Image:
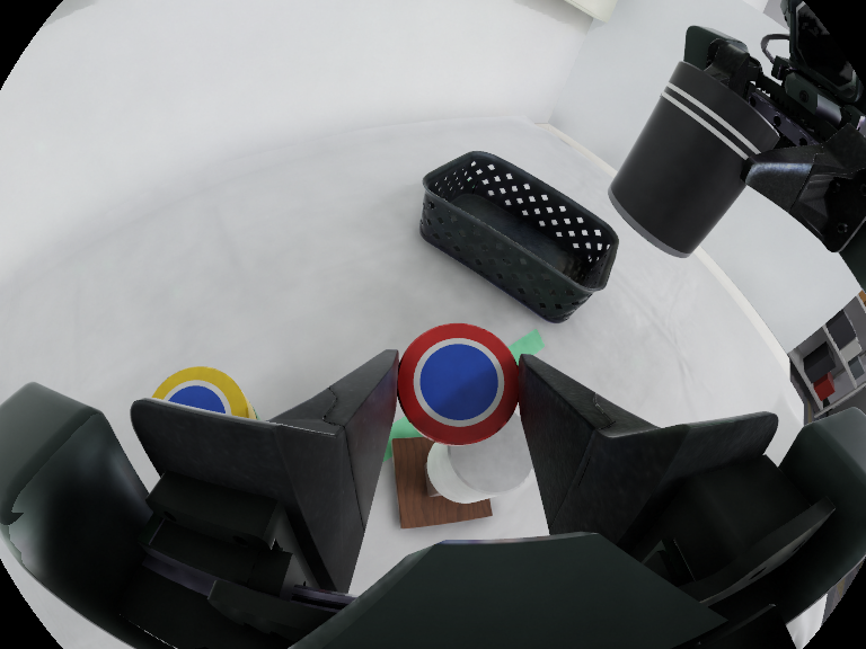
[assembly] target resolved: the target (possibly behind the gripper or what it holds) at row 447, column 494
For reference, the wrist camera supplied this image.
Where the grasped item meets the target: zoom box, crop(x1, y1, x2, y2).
crop(310, 240, 640, 570)
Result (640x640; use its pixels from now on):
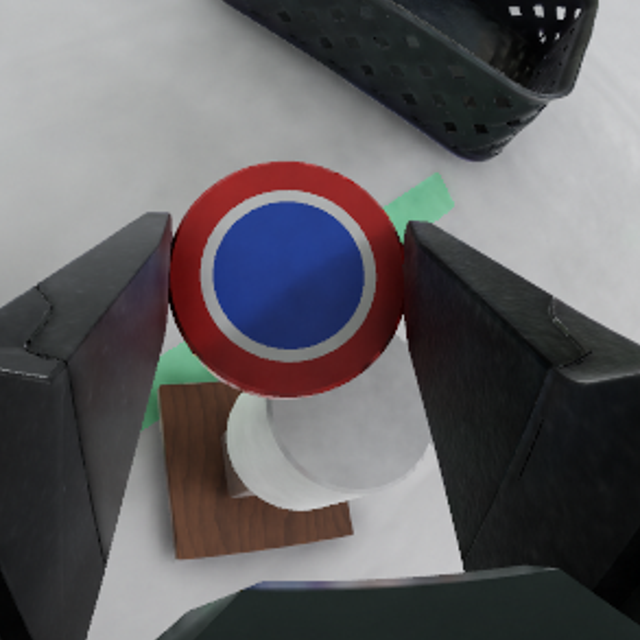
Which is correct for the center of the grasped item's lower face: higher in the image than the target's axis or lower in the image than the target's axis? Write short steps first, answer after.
Leading end at (283, 289), target at (357, 402)
Gap along the axis ≈ 22.9 mm
Pushed straight on, it lands at (253, 330)
Its miss has a component of 67.4 px toward the top of the picture
Scale that way ≈ 4.45 px/mm
Offset = 67.4 / 4.45 = 15.1 mm
Answer: higher
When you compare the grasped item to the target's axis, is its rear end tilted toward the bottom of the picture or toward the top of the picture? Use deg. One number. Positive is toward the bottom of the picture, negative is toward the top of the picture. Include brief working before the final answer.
Leading end at (283, 289)
10 mm back along its center line: (287, 277)
If it were straight, that would be at (299, 265)
The difference has a component of 11.5 px toward the bottom of the picture
At about 5.36 px/mm, that's 11.5 / 5.36 = 2.1 mm
Its rear end leans asin(2.1 / 10) = 12° that way, so its leading end points toward the top of the picture
Answer: 12
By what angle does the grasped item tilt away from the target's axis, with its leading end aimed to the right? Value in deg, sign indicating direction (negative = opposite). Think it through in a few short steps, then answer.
Leading end at (283, 289)
10 mm back along its center line: (287, 277)
If it were straight, that would be at (299, 265)
The difference has a component of 11.3 px to the left
At about 5.69 px/mm, that's 11.3 / 5.69 = 2.0 mm
Its rear end leans asin(2.0 / 10) = 12° that way, so its leading end points to the right
Answer: 12
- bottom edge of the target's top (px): (362, 494)
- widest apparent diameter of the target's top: 183 px
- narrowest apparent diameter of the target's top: 167 px
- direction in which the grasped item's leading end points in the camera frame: [-0.01, 0.38, 0.93]
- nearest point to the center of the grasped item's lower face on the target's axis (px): (404, 372)
